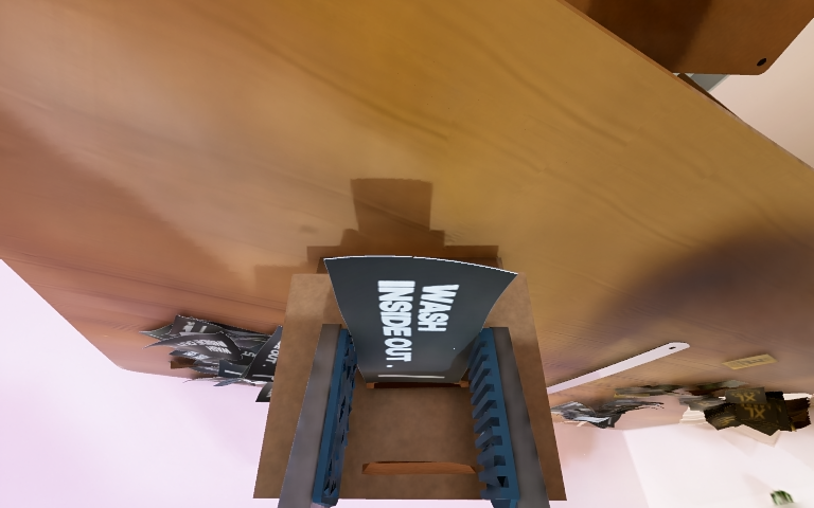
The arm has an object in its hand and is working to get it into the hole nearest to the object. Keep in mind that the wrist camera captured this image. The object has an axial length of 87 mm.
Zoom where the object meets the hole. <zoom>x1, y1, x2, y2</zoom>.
<zoom>200, 158, 550, 508</zoom>
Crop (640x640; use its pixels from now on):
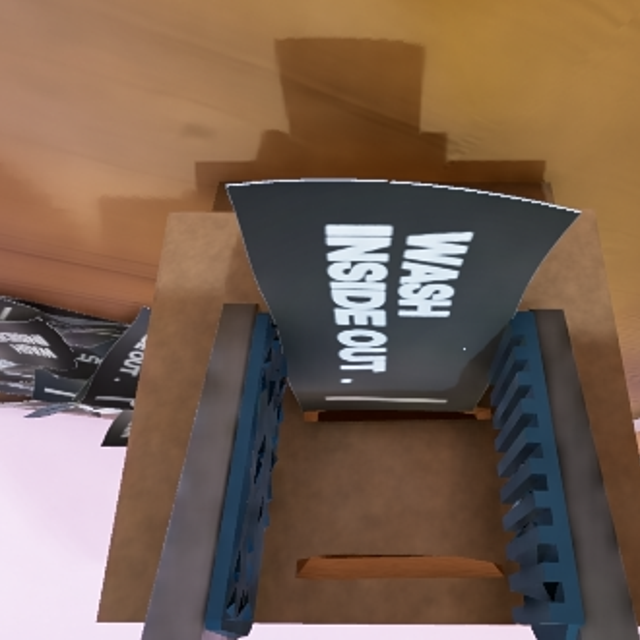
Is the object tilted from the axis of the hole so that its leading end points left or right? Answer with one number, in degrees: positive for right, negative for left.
-2
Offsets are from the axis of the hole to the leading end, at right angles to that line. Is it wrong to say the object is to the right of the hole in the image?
Yes
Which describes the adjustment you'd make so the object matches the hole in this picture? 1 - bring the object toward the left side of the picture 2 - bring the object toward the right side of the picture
2
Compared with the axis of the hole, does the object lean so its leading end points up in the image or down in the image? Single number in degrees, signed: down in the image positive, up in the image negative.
12
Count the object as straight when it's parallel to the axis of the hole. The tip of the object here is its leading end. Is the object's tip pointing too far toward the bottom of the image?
Yes
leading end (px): (387,410)
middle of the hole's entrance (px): (397,410)
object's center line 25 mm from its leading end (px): (389,374)
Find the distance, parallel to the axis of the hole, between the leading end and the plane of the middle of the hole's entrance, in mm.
Hard to tell when looking along the axis: about 0 to 4 mm. A side view would settle it.
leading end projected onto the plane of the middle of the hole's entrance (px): (387,410)
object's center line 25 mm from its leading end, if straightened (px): (386,402)
